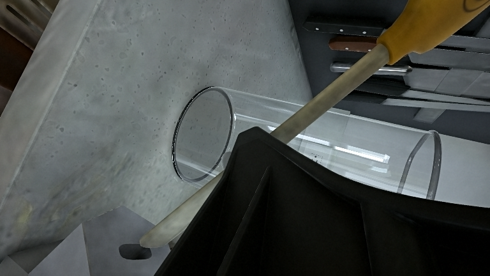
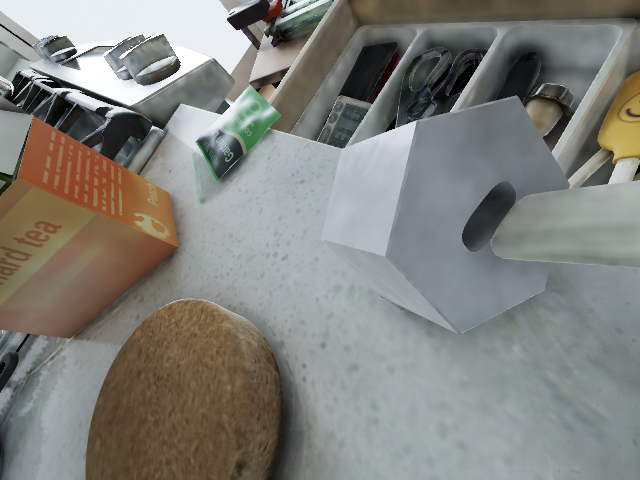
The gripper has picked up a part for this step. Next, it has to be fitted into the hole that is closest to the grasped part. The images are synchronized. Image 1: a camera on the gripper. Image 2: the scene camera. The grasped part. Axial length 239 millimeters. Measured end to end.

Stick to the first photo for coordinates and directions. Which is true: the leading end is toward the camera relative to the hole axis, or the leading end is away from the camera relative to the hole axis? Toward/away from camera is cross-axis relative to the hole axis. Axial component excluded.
Away
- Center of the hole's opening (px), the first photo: [136, 251]
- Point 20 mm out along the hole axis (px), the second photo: [572, 219]
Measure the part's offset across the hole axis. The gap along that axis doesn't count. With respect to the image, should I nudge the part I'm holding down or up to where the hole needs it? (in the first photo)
up
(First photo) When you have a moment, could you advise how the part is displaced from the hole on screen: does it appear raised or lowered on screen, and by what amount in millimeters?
Lowered, 2.1 mm
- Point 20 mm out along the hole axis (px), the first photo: [161, 228]
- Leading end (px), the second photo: [507, 226]
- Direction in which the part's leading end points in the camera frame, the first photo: [-0.74, 0.63, 0.22]
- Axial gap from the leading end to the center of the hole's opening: 7.5 mm
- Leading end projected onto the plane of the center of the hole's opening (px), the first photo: [141, 252]
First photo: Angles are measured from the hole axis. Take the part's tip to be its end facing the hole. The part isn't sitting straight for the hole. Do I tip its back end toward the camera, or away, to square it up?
Away
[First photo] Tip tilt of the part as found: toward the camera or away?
As found, the tip is tilted 5° away from the camera.
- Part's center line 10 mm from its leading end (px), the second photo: [549, 224]
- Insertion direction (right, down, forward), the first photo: [-0.73, 0.67, 0.13]
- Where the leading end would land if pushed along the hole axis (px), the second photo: [481, 224]
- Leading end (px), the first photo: [150, 244]
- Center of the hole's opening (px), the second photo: [489, 216]
